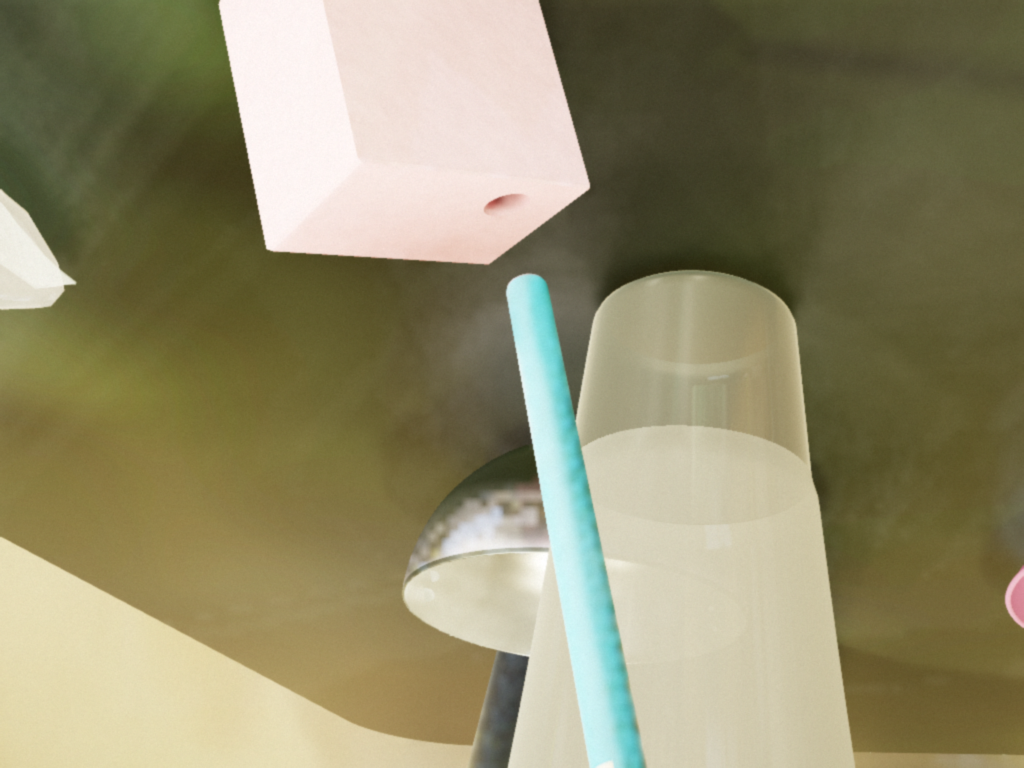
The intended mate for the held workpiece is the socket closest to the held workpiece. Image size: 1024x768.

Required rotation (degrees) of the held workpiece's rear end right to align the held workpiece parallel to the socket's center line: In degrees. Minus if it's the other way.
3
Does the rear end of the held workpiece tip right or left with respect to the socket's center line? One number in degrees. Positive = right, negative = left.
-3
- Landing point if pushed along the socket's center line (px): [503, 198]
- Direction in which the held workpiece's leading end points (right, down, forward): [-0.13, -0.76, 0.64]
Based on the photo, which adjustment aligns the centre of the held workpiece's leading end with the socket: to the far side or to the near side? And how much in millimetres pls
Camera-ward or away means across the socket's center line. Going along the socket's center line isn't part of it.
3 mm to the far side
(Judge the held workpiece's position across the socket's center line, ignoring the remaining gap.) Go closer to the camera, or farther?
Farther.
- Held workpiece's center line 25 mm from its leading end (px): [547, 395]
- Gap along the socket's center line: 17 mm
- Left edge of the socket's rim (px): [483, 211]
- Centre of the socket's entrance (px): [507, 205]
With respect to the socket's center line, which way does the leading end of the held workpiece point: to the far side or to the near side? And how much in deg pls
24° to the far side
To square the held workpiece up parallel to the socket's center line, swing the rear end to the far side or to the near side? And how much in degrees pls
24° to the far side
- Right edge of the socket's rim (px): [530, 199]
